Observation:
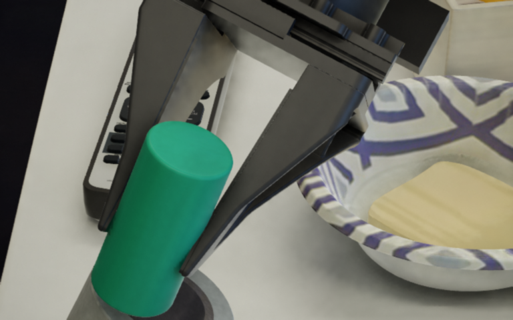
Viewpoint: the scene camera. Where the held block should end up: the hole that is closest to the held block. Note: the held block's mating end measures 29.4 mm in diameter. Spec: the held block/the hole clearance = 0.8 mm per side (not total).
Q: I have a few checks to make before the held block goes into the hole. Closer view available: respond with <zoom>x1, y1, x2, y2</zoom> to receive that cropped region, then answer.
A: <zoom>0, 30, 290, 320</zoom>
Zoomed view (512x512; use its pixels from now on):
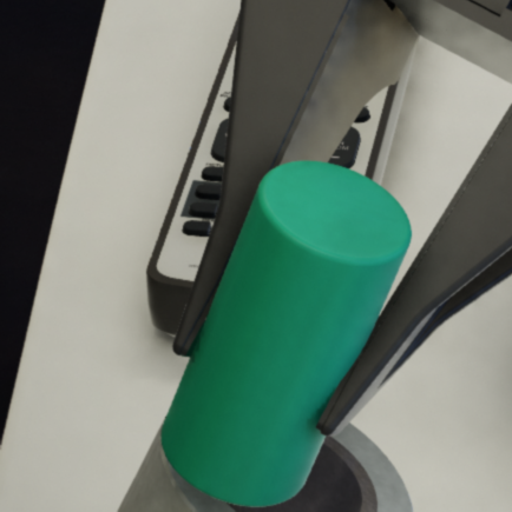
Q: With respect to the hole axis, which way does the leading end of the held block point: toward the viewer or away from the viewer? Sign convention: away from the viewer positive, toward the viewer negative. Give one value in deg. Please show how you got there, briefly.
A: Leading end at [233, 456]
50 mm back along its center line: [315, 256]
If it were straight, that would be at [336, 260]
The difference has a component of 5.1 px toward the viewer
At about 3.0 px/mm, that's 5.1 / 3.0 = 1.7 mm
Its back end leans asin(1.7 / 50) = 2° that way, so its leading end points away from the viewer
Final answer: 2
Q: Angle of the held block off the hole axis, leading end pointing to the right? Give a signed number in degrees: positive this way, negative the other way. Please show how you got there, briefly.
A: Leading end at [233, 456]
50 mm back along its center line: [315, 256]
If it were straight, that would be at [336, 260]
The difference has a component of 20.4 px to the left
At about 5.52 px/mm, that's 20.4 / 5.52 = 3.7 mm
Its back end leans asin(3.7 / 50) = 4° that way, so its leading end points to the right
Final answer: 4
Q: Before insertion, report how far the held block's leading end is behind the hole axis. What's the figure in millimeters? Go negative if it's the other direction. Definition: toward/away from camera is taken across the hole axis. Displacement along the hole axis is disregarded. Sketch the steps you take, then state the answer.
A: Leading end at [233, 456], hole at [289, 476]
Gap along the axis ≈ 10.9 mm
Pushed straight in, it lands at [211, 496]
Its miss has a component of 53.9 px toward the viewer
Scale that way ≈ 3.13 px/mm
Offset = 53.9 / 3.13 = 17.2 mm
Final answer: -17.2
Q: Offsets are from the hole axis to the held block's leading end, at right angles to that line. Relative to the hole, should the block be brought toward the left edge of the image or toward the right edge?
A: It should be brought toward the right edge.
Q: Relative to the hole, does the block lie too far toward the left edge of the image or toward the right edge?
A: It lies too far toward the left edge.
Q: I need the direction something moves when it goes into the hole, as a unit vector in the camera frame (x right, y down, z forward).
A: [-0.41, 0.75, 0.52]
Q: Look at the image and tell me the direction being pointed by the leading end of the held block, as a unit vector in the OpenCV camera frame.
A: [-0.34, 0.76, 0.55]
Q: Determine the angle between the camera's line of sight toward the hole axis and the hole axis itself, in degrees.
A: 53
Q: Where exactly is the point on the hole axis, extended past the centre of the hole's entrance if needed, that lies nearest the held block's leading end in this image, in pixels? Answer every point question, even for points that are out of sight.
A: [311, 437]
